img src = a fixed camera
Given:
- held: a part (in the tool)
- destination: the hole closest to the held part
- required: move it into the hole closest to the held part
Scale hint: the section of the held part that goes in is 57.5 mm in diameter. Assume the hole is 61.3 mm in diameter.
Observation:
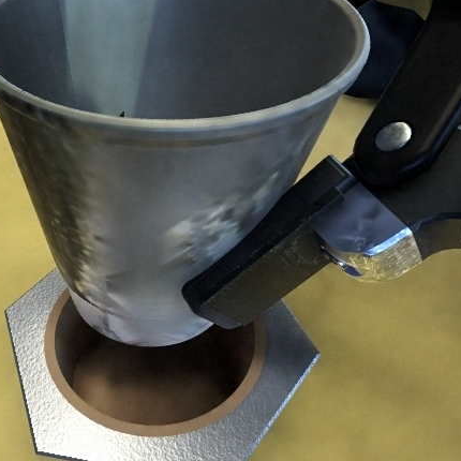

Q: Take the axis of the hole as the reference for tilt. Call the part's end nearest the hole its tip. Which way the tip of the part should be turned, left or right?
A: It should be turned to the right.
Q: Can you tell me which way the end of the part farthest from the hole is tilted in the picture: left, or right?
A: Right
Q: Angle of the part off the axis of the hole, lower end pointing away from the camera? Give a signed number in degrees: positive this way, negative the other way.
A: -1
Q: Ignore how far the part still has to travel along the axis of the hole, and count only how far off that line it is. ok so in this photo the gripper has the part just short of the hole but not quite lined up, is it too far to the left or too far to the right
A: too far to the left
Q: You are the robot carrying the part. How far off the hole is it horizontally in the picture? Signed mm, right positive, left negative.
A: -1 mm
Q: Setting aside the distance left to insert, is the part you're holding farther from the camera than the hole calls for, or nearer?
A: Farther
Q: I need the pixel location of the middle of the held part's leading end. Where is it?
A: x=149, y=283
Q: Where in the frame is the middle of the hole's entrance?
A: x=153, y=330
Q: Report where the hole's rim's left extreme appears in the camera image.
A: x=55, y=330
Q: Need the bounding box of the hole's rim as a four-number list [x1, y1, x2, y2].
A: [54, 256, 254, 425]
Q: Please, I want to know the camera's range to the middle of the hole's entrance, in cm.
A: 12.8 cm
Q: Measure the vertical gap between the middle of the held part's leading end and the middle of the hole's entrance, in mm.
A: 6 mm
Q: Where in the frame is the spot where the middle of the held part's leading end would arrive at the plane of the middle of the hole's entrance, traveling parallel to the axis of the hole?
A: x=149, y=295
